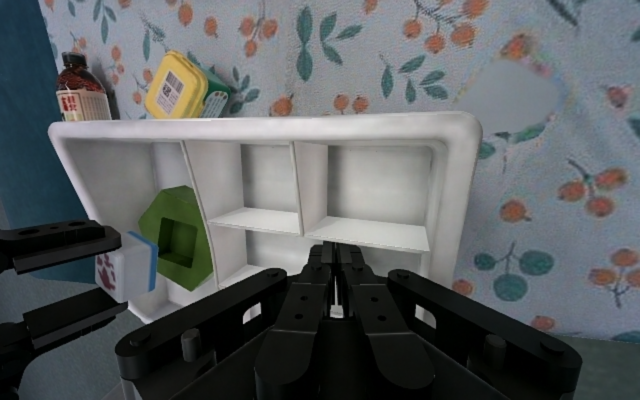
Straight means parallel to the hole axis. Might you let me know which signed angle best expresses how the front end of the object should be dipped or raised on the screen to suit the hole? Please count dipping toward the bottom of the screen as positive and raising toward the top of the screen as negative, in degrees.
-7°

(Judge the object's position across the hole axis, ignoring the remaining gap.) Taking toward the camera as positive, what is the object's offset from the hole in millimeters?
2.6 mm

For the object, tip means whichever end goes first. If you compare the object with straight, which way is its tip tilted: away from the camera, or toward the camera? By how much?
Toward the camera, 10 degrees

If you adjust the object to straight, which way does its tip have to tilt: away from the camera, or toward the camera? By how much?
Away from the camera, 10 degrees

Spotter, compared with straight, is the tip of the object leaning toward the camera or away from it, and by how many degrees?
Toward the camera, 10°

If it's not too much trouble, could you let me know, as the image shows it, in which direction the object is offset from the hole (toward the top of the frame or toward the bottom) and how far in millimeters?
Toward the bottom of the frame, 1.9 mm
